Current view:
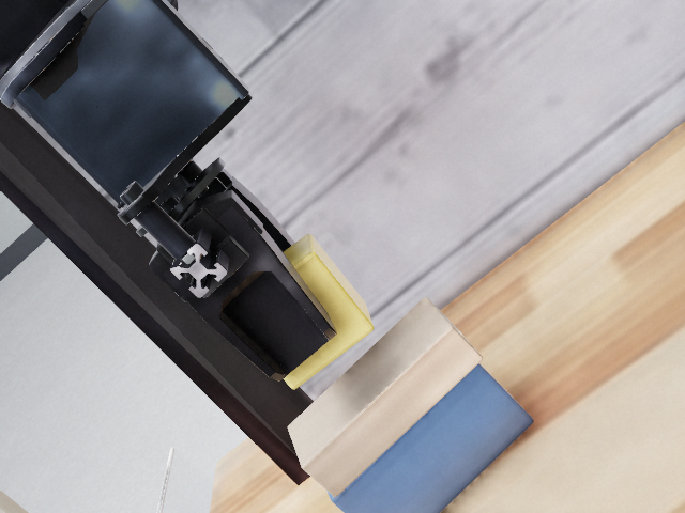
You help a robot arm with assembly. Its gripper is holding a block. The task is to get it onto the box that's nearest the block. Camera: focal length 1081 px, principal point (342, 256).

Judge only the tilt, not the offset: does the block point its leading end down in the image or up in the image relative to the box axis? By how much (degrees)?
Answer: Down, 7 deg
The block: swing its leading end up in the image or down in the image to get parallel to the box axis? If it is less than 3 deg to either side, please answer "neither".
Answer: Up
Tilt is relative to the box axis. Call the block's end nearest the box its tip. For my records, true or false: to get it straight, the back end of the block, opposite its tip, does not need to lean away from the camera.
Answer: True
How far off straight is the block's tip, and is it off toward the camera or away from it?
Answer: 6°, toward the camera
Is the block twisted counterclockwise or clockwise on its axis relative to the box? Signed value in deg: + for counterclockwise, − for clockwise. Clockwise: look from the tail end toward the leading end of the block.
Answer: -3
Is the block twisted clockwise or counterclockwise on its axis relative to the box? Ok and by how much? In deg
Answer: Clockwise, 3 deg
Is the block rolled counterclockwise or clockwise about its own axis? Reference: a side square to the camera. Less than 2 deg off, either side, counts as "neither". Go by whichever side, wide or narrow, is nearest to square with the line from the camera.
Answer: Clockwise
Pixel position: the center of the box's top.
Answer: (365, 378)
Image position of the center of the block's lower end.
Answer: (331, 346)
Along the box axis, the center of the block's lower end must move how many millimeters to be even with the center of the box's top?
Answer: 15 mm
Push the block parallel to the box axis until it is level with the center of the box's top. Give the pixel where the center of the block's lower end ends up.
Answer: (364, 378)
